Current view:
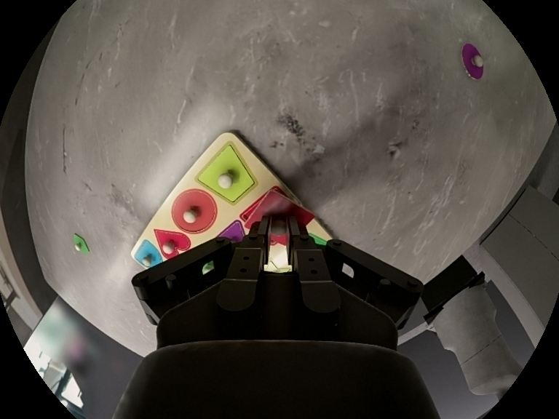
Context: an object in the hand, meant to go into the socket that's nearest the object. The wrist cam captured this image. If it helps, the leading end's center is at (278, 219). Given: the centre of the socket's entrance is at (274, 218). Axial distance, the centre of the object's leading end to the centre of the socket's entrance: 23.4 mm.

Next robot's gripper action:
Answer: Tilt the object's back end 8.9° towards the camera, pivoting on its leading end. Roll it 14.7° clockwise, as seen from its back end. Shift the object 4.3 mm left and 13.9 mm away from the camera. Then slide it straight in.
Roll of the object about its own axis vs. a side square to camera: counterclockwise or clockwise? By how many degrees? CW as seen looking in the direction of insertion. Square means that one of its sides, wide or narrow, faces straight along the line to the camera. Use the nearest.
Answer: Clockwise, 32.9°
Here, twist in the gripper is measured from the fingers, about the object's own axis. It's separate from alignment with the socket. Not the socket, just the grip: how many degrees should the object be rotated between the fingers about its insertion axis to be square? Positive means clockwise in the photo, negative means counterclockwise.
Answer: -32.4°
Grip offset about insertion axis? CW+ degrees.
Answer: +32.4°
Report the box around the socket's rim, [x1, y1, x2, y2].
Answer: [241, 188, 306, 244]
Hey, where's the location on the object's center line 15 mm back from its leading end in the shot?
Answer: (278, 231)
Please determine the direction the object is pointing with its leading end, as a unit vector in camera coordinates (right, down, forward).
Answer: [0.01, -0.61, 0.79]
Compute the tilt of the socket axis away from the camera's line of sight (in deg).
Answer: 31.3°
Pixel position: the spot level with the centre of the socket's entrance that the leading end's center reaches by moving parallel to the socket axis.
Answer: (279, 205)
